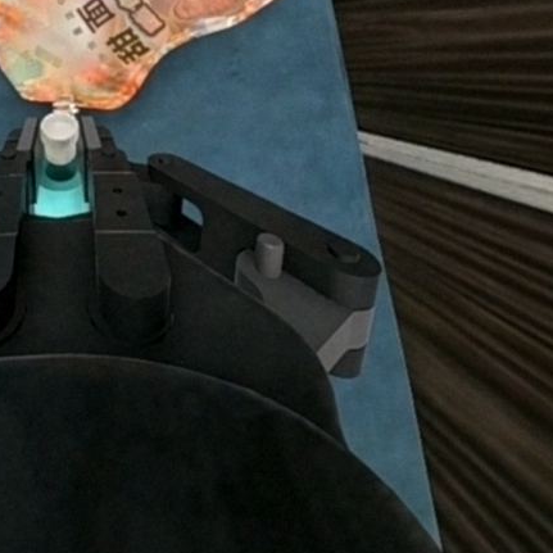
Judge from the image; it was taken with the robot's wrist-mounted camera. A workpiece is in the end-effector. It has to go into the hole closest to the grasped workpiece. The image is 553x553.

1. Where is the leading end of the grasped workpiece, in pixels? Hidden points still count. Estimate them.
(60, 152)
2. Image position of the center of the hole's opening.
(60, 170)
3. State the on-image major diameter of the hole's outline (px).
32 px
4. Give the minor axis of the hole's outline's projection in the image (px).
22 px
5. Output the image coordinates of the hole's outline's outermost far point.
(60, 159)
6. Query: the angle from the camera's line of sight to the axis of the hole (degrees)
48°
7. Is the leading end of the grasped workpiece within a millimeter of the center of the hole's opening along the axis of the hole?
No
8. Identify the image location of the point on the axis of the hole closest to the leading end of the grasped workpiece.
(60, 156)
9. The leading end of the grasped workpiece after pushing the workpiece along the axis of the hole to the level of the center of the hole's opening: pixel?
(60, 166)
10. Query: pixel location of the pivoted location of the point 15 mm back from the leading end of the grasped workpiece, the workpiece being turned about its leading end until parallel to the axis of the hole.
(59, 126)
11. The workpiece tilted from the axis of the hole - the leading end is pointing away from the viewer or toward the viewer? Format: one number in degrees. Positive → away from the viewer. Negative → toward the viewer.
13
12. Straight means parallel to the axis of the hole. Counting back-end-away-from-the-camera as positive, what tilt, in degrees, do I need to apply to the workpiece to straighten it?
13 degrees
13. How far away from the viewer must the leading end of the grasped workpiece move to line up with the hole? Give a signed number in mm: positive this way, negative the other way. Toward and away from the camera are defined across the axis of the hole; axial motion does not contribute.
-3
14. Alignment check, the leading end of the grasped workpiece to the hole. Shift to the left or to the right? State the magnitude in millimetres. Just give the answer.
0 mm
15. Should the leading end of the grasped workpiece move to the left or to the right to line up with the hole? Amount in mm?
0 mm
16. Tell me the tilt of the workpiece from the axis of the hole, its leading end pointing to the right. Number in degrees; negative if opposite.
0
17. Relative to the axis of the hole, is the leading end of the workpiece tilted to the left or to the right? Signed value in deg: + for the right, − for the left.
0
